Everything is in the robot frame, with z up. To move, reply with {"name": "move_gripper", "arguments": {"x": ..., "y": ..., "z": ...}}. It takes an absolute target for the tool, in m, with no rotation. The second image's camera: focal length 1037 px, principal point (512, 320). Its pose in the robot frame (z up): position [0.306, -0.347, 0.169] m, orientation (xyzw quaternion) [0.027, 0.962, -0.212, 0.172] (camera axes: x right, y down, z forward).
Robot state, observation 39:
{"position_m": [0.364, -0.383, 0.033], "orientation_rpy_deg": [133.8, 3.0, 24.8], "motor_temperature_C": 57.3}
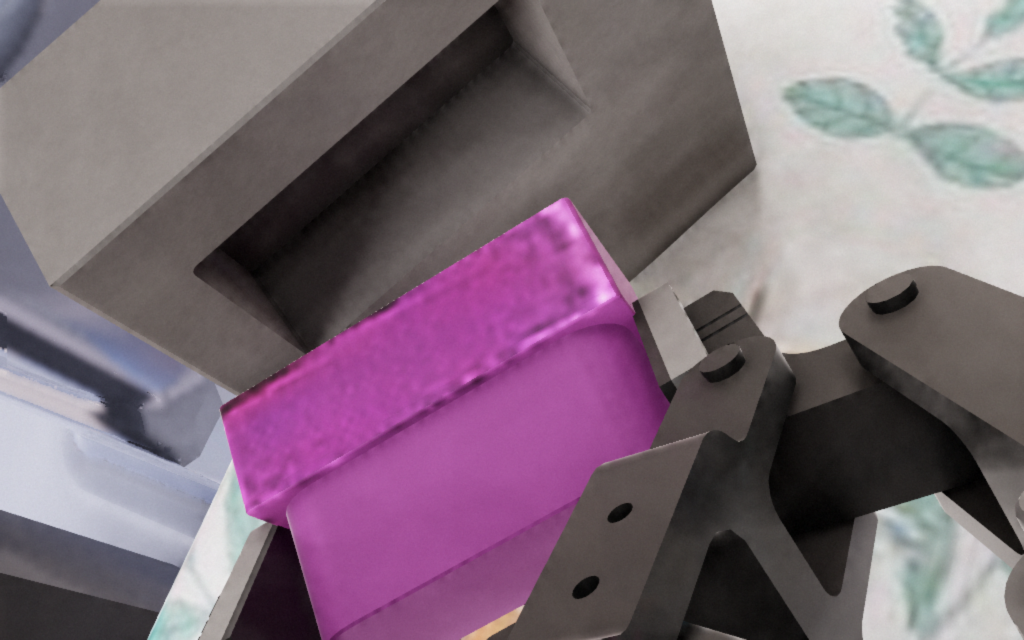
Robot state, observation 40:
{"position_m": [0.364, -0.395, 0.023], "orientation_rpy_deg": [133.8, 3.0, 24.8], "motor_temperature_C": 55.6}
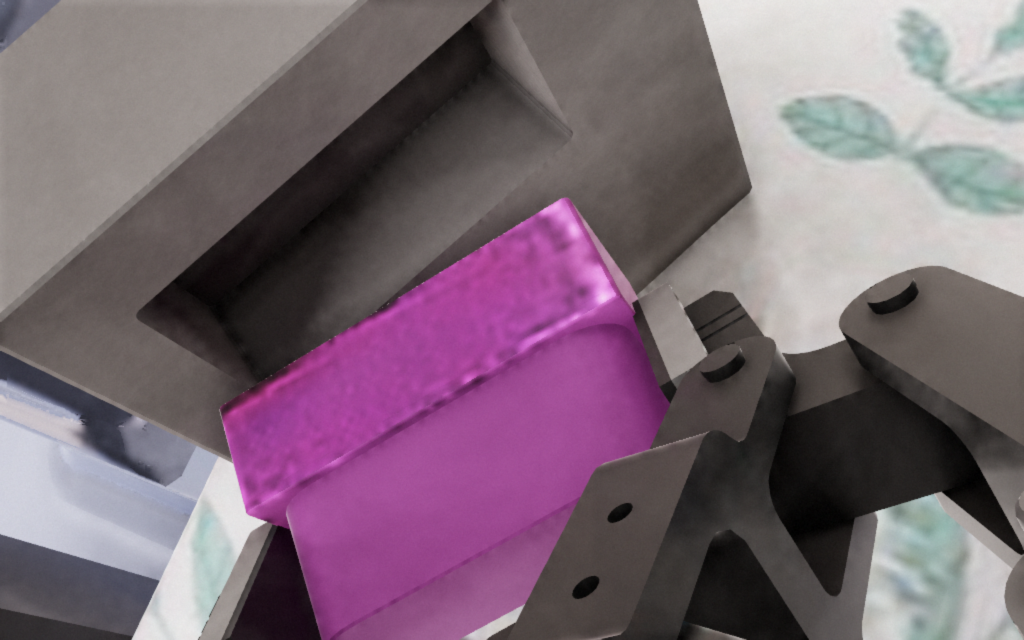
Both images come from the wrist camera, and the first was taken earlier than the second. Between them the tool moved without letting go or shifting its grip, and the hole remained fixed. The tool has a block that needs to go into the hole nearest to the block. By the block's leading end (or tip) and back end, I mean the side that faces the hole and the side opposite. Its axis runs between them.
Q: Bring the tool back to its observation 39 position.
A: {"name": "move_gripper", "arguments": {"x": 0.364, "y": -0.383, "z": 0.033}}
